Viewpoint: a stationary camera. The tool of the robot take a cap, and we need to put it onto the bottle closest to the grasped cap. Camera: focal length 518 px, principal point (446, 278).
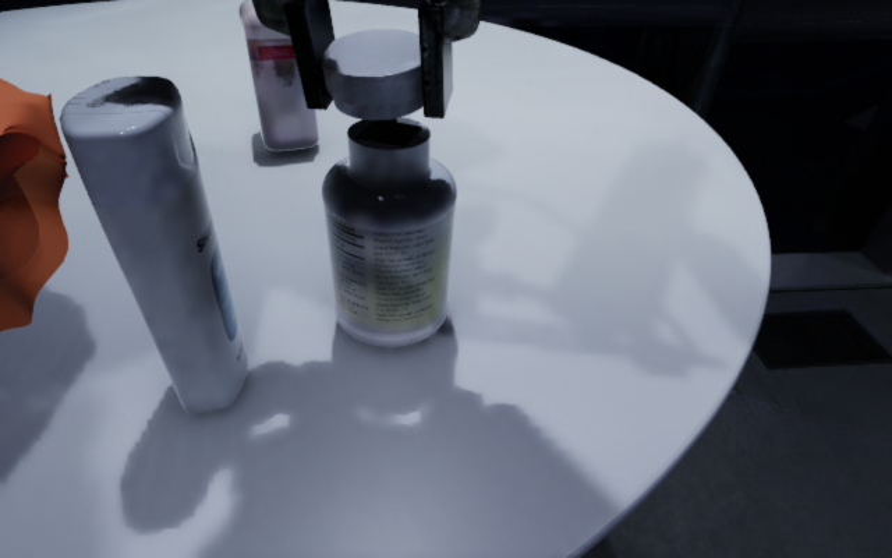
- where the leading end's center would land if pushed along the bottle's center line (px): (383, 130)
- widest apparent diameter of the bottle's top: 83 px
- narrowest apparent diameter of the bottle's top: 34 px
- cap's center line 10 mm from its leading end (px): (379, 68)
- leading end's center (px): (382, 94)
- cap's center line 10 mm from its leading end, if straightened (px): (381, 67)

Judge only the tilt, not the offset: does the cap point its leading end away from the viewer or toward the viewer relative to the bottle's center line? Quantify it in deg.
away, 8°

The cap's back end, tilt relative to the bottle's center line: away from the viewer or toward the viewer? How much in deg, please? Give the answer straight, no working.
toward, 8°
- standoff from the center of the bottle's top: 13.8 mm
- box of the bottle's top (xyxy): [347, 116, 430, 150]

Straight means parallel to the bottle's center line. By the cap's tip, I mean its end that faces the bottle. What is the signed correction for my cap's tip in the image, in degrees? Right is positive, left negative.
-5°

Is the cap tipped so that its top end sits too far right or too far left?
left

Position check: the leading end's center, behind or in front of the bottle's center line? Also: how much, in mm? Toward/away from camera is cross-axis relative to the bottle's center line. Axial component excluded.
behind, 2.0 mm
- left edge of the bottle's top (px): (347, 131)
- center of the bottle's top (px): (389, 132)
